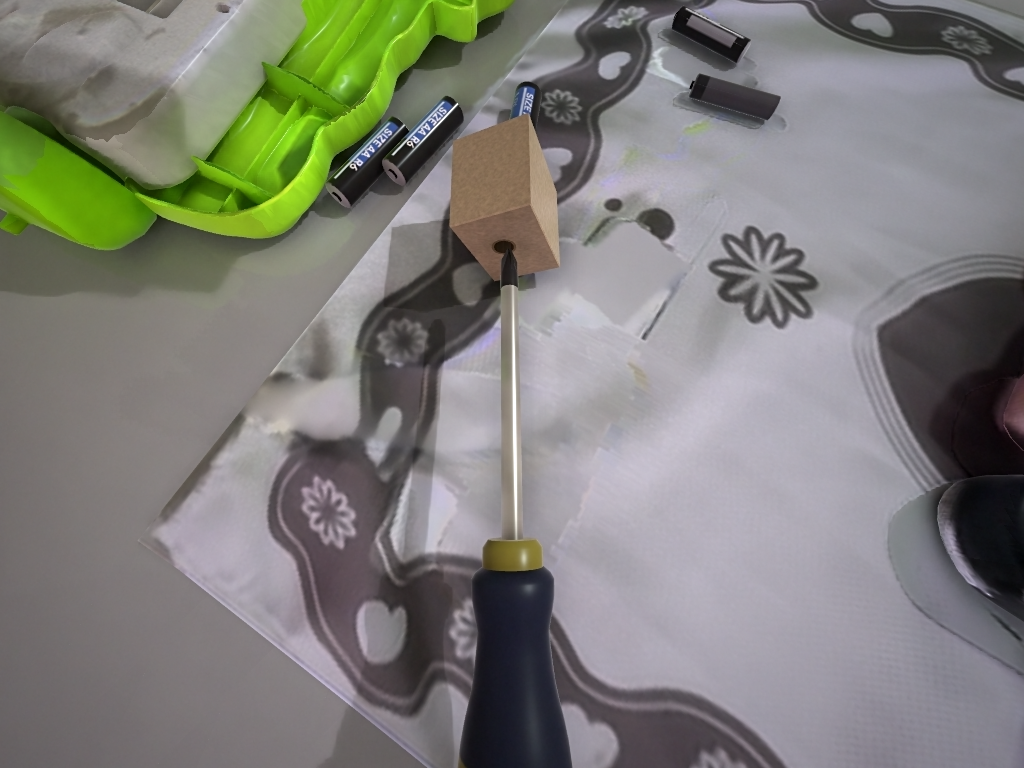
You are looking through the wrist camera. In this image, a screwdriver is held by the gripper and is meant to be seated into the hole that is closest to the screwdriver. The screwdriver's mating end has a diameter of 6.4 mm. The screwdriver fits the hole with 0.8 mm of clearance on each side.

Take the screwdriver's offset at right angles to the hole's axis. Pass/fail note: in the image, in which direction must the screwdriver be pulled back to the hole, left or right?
Left

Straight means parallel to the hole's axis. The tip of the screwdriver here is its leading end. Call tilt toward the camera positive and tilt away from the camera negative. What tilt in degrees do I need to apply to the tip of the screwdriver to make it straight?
+3°

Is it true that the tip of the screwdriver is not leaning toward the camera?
Yes

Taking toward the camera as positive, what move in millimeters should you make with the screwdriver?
-8.9 mm

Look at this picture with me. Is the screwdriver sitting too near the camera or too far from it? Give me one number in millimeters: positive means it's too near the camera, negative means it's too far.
+8.9 mm

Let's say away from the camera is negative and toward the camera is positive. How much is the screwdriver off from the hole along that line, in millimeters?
+8.9 mm
